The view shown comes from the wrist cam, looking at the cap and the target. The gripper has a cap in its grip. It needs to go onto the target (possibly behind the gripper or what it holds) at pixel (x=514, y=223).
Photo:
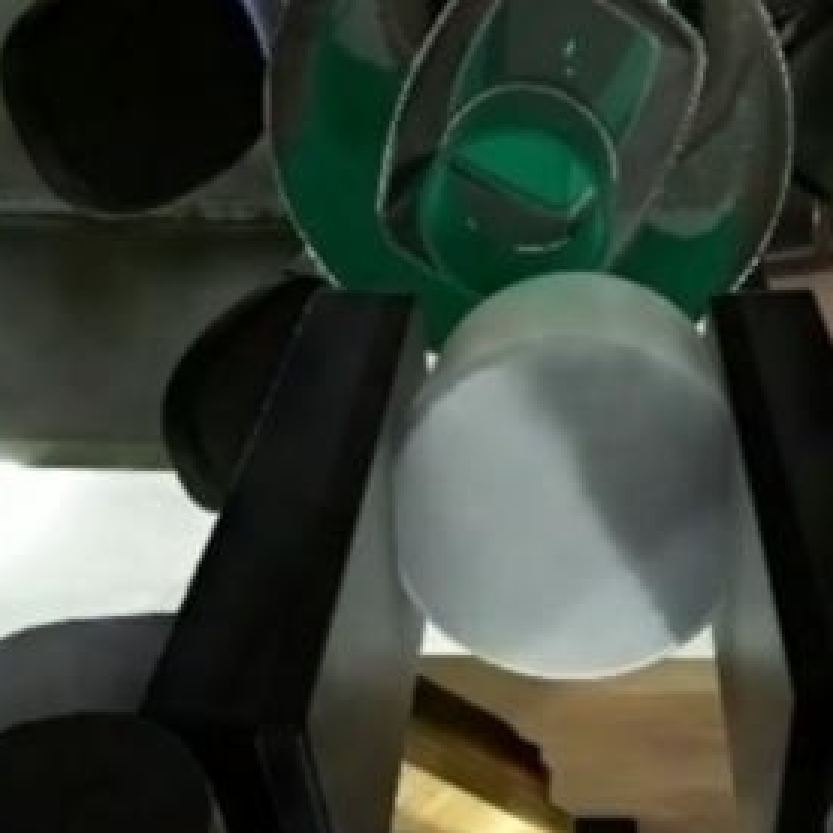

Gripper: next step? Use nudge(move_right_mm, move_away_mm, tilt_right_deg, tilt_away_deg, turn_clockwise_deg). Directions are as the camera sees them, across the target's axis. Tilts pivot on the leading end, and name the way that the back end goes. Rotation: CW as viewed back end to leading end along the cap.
nudge(-8.1, -1.2, 1, 11, 0)
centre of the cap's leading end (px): (578,421)
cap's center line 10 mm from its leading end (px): (574,471)
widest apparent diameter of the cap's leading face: 304 px
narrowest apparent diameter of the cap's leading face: 284 px
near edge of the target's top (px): (526,127)
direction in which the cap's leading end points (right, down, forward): [-0.03, -0.35, 0.94]
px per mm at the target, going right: 9.6
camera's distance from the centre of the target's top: 11.1 cm
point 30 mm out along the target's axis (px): (483,356)
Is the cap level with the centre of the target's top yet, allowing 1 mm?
no
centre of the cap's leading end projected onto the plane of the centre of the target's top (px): (589,247)
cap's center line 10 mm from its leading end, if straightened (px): (573,496)
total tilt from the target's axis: 11.2 degrees
